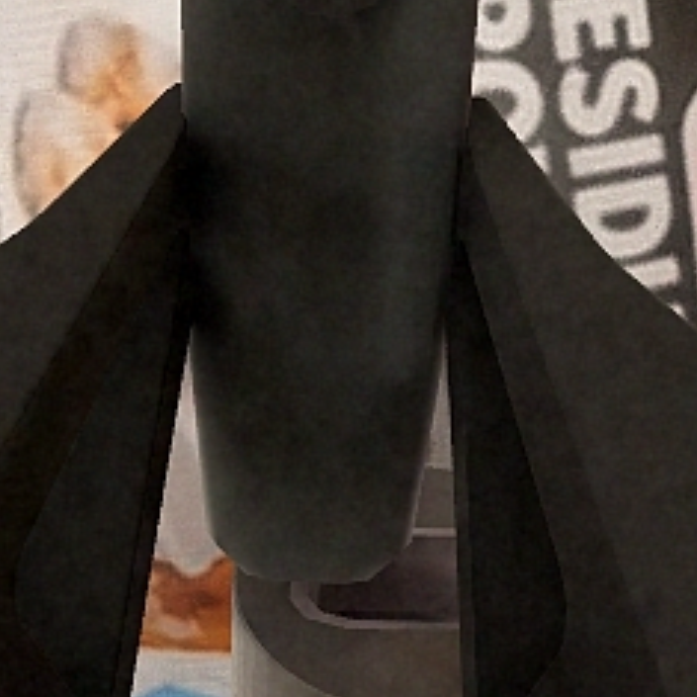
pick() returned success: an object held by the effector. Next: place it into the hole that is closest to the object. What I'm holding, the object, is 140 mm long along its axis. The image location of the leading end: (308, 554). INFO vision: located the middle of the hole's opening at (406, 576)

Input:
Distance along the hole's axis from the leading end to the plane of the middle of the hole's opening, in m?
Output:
0.009 m
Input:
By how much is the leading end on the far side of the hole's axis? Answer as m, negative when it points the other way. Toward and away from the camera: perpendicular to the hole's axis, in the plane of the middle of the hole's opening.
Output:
-0.005
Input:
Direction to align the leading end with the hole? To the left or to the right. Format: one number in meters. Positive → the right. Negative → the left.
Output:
0.013
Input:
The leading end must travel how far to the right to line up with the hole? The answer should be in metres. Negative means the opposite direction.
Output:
0.013
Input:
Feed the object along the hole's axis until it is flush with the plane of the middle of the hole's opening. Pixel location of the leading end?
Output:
(305, 590)
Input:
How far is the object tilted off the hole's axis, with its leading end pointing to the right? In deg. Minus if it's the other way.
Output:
1
